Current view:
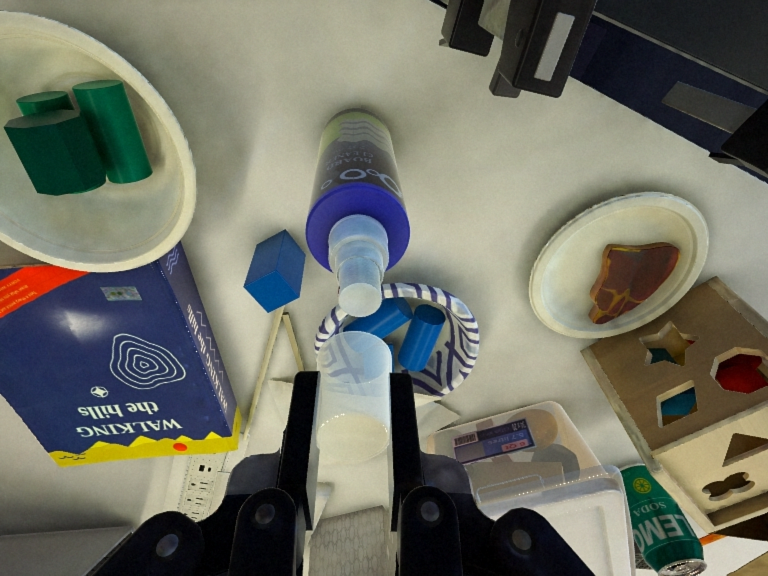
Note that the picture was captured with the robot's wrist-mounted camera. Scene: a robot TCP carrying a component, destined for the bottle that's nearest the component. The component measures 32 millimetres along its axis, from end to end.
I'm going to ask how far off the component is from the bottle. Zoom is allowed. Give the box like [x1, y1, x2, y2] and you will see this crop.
[200, 240, 450, 490]
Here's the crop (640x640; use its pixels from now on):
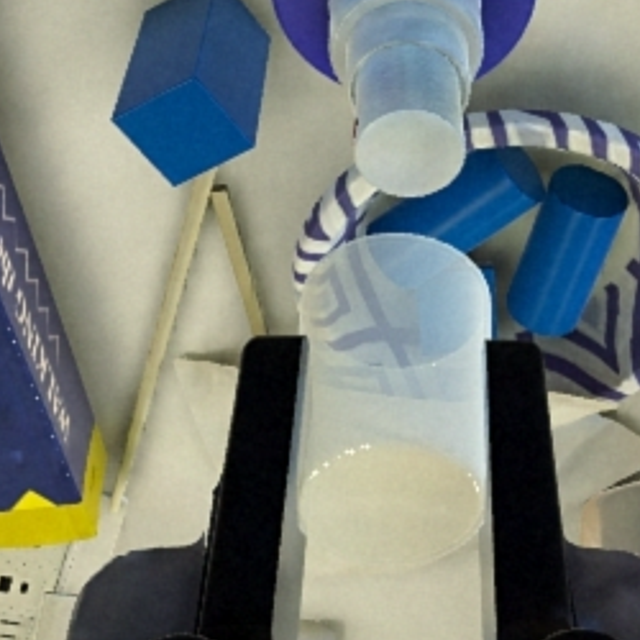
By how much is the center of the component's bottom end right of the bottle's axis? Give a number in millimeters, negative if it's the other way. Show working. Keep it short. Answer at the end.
Leading end at (396, 304), bottle at (409, 155)
Gap along the axis ≈ 33.4 mm
Pushed straight on, it lands at (395, 148)
Its miss has a component of 14.1 px left
Scale that way ≈ 6.54 px/mm
Offset = 14.1 / 6.54 = 2.2 mm
Answer: -2.2
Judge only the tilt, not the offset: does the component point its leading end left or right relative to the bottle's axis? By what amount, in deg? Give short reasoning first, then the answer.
Leading end at (396, 304)
30 mm back along its center line: (391, 497)
If it were straight, that would be at (396, 502)
The difference has a component of 5.3 px left
At about 9.25 px/mm, that's 5.3 / 9.25 = 0.6 mm
Its back end leans asin(0.6 / 30) = 1° that way, so its leading end points right
Answer: right, 1°
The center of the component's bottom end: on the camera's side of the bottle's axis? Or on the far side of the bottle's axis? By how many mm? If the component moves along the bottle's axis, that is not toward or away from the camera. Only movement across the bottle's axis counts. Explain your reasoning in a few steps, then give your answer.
Leading end at (396, 304), bottle at (409, 155)
Gap along the axis ≈ 33.4 mm
Pushed straight on, it lands at (395, 148)
Its miss has a component of 8.0 px towards the camera
Scale that way ≈ 5.17 px/mm
Offset = 8.0 / 5.17 = 1.5 mm
Answer: camera's side, 1.5 mm
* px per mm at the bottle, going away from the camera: 5.1
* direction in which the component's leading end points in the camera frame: [-0.04, -0.57, 0.82]
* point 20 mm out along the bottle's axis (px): (411, 243)
